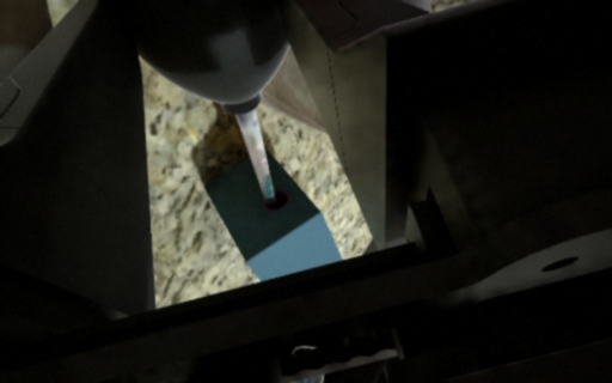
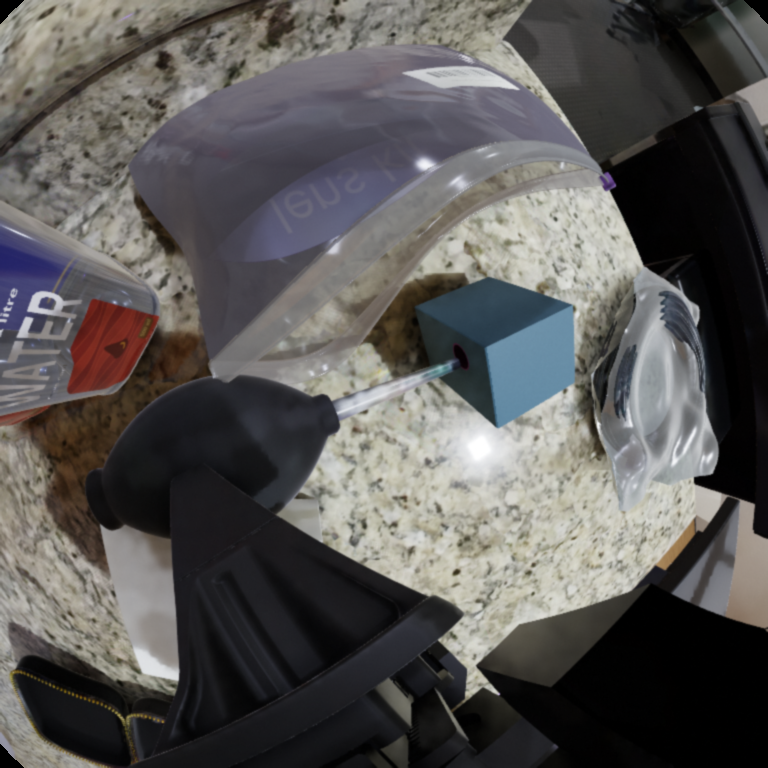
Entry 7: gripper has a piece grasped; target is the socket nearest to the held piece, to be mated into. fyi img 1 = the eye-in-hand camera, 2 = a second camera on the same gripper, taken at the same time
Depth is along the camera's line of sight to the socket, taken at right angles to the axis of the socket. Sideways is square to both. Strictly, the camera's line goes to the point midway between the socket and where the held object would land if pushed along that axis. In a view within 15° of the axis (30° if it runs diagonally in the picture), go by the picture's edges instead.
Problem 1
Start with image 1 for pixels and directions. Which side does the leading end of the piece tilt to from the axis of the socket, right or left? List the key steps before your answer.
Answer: Leading end at (270, 201)
50 mm back along its center line: (244, 114)
If it were straight, that would be at (221, 116)
The difference has a component of 20.8 px right
At about 2.77 px/mm, that's 20.8 / 2.77 = 7.5 mm
Its tail end leans asin(7.5 / 50) = 9° that way, so its leading end points left
=> Left
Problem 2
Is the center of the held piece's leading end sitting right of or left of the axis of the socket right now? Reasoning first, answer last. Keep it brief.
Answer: Leading end at (270, 201), socket at (276, 200)
Gap along the axis ≈ 0.9 mm
Pushed straight in, it lands at (271, 202)
Its miss has a component of 5.4 px left
Scale that way ≈ 2.21 px/mm
Offset = 5.4 / 2.21 = 2.4 mm
=> Left
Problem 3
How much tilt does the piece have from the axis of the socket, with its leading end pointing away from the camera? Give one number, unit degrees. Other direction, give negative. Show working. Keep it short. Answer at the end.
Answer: If it were straight, the piece would be seen about 46° from end-on
It's seen about 41° from end-on
Its tail end leans 46 - 41 = 5° closer to the camera, so its leading end points farther from the camera
=> 5
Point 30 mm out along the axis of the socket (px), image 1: (250, 154)
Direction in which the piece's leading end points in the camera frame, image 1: [0.12, 0.64, 0.75]
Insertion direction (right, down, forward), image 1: [0.30, 0.64, 0.71]
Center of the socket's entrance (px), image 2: (460, 356)
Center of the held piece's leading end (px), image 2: (459, 362)
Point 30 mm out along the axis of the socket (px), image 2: (394, 388)
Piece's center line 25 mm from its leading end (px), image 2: (406, 383)
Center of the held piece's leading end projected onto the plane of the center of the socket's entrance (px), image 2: (461, 361)
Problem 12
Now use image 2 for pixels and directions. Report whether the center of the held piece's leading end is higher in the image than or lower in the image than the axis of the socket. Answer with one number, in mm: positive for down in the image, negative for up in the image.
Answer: 1.6
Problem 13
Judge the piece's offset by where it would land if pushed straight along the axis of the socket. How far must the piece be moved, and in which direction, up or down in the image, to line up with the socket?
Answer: 1.6 mm up
